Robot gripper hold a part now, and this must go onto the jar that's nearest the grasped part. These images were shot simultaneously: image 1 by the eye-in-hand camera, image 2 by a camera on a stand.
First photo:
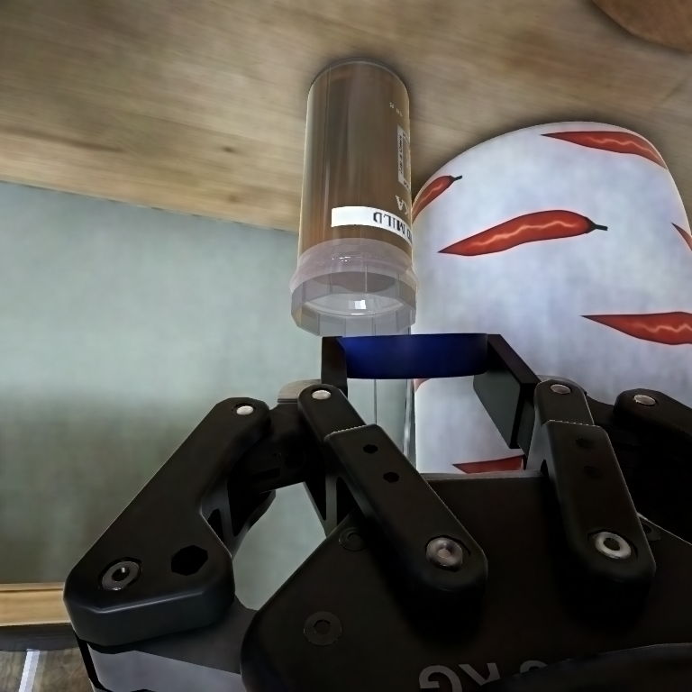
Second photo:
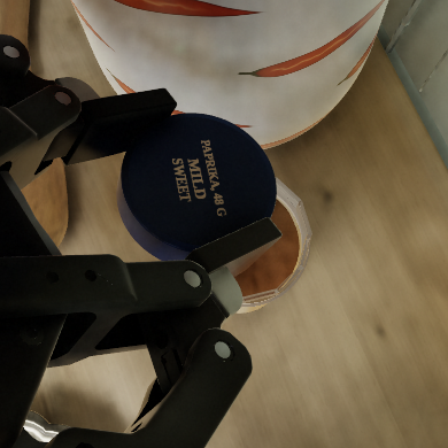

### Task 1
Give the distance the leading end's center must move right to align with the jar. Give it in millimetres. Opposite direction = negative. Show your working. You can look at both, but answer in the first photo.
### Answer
Leading end at [409, 335], jar at [354, 318]
Gap along the axis ≈ 8.7 mm
Pushed straight on, it lands at [408, 311]
Its miss has a component of 54.9 px right
Scale that way ≈ 2.88 px/mm
Offset = 54.9 / 2.88 = 19.1 mm
So: -19.1

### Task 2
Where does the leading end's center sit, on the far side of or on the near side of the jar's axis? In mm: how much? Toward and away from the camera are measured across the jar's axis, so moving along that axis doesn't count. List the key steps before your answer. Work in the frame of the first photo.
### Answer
Leading end at [409, 335], jar at [354, 318]
Gap along the axis ≈ 8.7 mm
Pushed straight on, it lands at [408, 311]
Its miss has a component of 5.7 px to the near side
Scale that way ≈ 1.15 px/mm
Offset = 5.7 / 1.15 = 5.0 mm
So: near side, 5.0 mm

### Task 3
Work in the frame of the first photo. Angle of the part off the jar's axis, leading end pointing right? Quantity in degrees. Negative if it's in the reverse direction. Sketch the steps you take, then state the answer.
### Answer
Leading end at [409, 335]
10 mm back along its center line: [410, 365]
If it were straight, that would be at [410, 363]
The difference has a component of 0.4 px right
At about 3.02 px/mm, that's 0.4 / 3.02 = 0.1 mm
Its back end leans asin(0.1 / 10) = 1° that way, so its leading end points left
So: -1

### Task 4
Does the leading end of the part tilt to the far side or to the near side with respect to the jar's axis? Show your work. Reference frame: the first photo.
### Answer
Leading end at [409, 335]
10 mm back along its center line: [410, 365]
If it were straight, that would be at [410, 363]
The difference has a component of 3.2 px to the far side
At about 0.93 px/mm, that's 3.2 / 0.93 = 3.4 mm
Its back end leans asin(3.4 / 10) = 20° that way, so its leading end points to the near side
So: near side
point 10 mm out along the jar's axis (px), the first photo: [353, 345]
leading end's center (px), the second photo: [191, 197]
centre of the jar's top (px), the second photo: [243, 233]
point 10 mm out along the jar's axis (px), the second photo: [243, 227]
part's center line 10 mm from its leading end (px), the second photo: [197, 182]
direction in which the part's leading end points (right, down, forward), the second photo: [-0.11, 0.46, 0.88]
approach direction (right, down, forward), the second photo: [0.15, 0.23, 0.96]
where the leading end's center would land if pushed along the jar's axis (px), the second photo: [193, 202]
